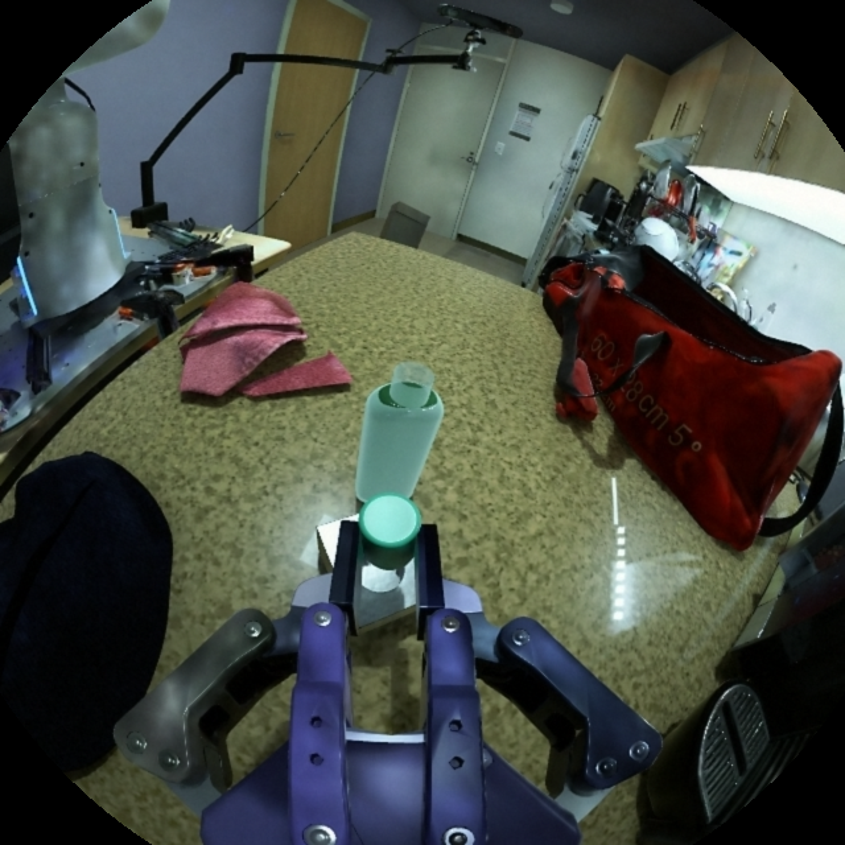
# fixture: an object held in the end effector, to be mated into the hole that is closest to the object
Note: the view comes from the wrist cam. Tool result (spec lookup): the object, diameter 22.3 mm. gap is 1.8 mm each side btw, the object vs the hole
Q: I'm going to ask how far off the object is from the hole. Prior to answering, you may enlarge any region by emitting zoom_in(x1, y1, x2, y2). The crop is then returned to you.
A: zoom_in(290, 460, 440, 610)
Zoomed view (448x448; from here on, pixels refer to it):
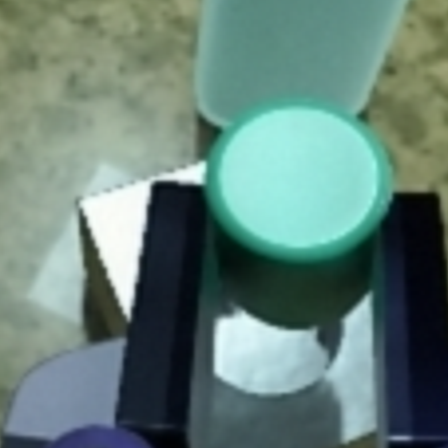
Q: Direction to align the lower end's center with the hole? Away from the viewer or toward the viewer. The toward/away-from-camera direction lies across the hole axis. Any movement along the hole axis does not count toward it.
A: Away
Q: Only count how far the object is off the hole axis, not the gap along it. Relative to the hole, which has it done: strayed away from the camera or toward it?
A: toward
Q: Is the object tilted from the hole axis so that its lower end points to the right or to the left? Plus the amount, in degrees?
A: 7.8 deg right
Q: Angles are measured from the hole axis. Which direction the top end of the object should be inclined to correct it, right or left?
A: It should be inclined to the right.
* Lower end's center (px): [297, 256]
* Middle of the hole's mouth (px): [267, 321]
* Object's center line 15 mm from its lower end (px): [297, 211]
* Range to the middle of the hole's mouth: 17.8 cm
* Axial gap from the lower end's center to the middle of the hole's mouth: 34.6 mm
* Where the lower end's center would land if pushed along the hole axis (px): [267, 330]
